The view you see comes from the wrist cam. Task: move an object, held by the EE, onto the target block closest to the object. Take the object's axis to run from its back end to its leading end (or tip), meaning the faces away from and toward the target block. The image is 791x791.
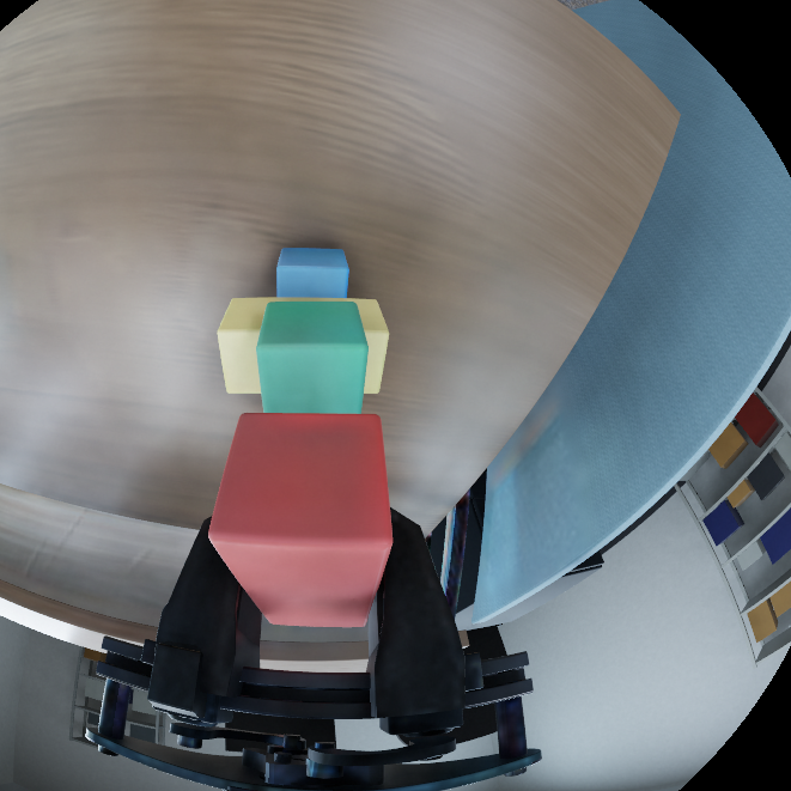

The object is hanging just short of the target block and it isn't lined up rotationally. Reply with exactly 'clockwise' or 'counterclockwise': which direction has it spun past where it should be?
counterclockwise

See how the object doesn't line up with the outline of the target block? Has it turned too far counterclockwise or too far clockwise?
counterclockwise

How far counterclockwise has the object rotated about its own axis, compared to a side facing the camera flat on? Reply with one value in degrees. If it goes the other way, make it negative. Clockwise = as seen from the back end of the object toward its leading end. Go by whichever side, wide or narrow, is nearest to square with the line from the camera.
+5

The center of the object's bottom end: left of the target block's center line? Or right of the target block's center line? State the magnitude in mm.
0 mm

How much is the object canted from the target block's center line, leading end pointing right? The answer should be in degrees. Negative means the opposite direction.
+4

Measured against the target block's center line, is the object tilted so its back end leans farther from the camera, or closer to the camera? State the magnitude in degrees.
Farther, 1°

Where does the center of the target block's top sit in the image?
(312, 429)

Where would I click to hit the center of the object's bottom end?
(315, 494)

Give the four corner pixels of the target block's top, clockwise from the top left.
(254, 346), (370, 346), (353, 485), (273, 487)

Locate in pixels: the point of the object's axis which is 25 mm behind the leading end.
(311, 582)

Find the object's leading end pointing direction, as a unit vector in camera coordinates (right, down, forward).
[0.01, -0.68, 0.73]

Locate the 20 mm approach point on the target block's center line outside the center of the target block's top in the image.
(314, 481)

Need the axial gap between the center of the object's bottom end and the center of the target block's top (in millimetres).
24 mm

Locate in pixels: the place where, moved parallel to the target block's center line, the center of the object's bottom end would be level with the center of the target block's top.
(313, 429)

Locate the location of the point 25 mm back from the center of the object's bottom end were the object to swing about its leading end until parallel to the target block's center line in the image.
(319, 582)

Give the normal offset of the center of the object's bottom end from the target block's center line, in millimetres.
0 mm
